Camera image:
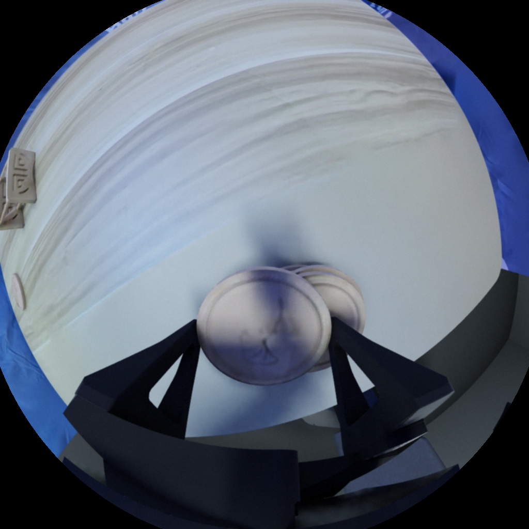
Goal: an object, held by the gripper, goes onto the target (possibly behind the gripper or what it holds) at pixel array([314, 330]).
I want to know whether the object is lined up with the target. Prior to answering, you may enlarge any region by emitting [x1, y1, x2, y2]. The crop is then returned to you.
[90, 140, 400, 450]
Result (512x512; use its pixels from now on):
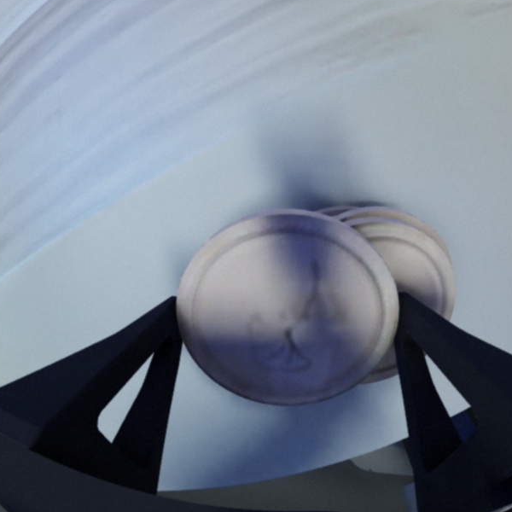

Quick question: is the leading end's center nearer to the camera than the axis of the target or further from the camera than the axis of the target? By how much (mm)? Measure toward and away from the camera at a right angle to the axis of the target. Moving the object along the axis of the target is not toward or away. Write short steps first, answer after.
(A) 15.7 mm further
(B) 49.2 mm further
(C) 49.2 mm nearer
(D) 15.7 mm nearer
Leading end at [287, 314], target at [371, 314]
Gap along the axis ≈ 10.8 mm
Pushed straight on, it lands at [287, 301]
Its miss has a component of 33.7 px nearer to the camera
Scale that way ≈ 2.14 px/mm
Offset = 33.7 / 2.14 = 15.7 mm
So: D

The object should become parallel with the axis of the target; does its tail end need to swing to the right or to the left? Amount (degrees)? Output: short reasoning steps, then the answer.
Leading end at [287, 314]
10 mm back along its center line: [286, 328]
If it were straight, that would be at [287, 328]
The difference has a component of 0.3 px to the left
At about 2.94 px/mm, that's 0.3 / 2.94 = 0.1 mm
Its tail end leans asin(0.1 / 10) = 1° that way, so its leading end points to the right
So: right, 1°

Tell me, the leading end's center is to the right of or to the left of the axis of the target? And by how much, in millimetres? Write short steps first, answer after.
Leading end at [287, 314], target at [371, 314]
Gap along the axis ≈ 10.8 mm
Pushed straight on, it lands at [287, 301]
Its miss has a component of 78.7 px to the left
Scale that way ≈ 2.49 px/mm
Offset = 78.7 / 2.49 = 31.6 mm
So: left, 31.6 mm
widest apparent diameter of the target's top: 187 px
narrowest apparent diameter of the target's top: 156 px
